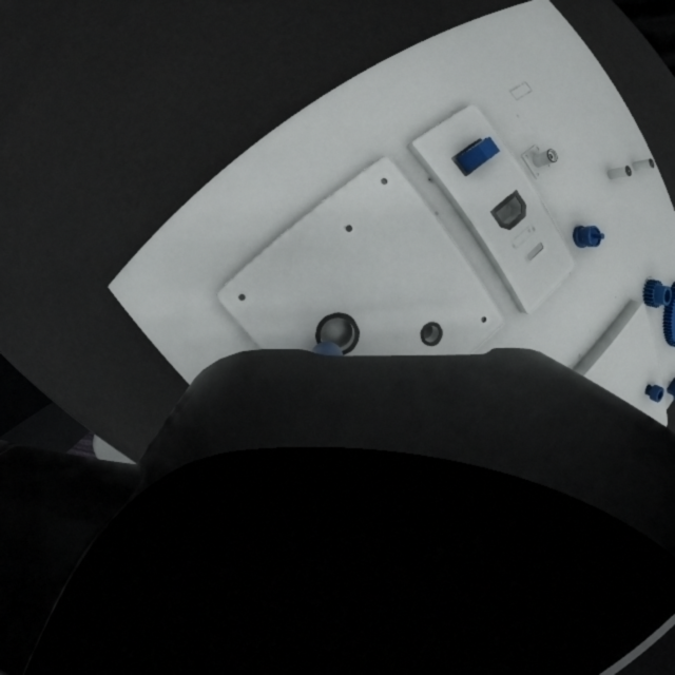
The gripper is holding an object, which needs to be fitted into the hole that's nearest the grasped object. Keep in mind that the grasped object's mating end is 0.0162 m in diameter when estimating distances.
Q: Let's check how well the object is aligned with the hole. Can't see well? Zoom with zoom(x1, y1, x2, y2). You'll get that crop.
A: zoom(270, 300, 390, 420)
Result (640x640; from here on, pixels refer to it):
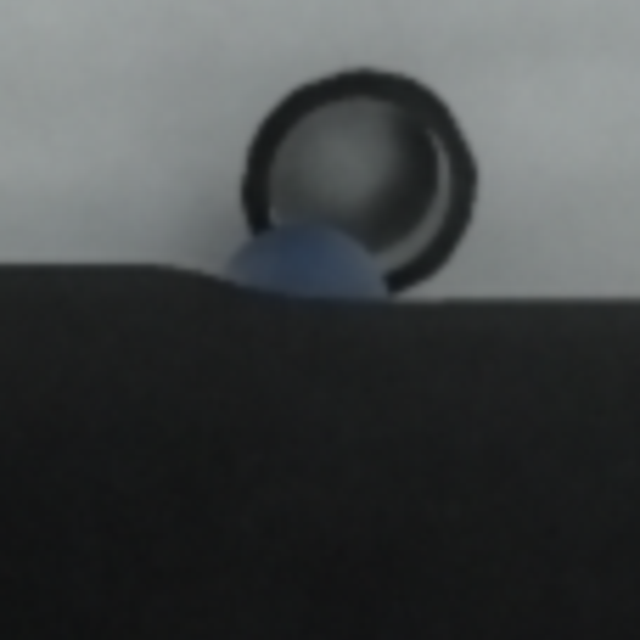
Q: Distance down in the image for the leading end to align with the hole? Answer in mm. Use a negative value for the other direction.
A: -10
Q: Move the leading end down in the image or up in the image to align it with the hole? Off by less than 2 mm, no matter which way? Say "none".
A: up
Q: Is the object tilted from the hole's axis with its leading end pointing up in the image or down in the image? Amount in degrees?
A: Unclear from this view: probably between 9° up and 26° down. A closer look or another angle would help.
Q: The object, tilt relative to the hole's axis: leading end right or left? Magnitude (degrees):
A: Unclear from this view: somewhere between 12° left and 22° right. A closer look or another angle would help.
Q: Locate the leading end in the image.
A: (300, 306)
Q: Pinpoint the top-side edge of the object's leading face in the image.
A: (299, 221)
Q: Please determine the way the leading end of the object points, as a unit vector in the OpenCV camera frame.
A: [-0.09, -0.21, 0.97]
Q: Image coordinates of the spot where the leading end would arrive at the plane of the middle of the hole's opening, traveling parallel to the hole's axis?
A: (298, 298)
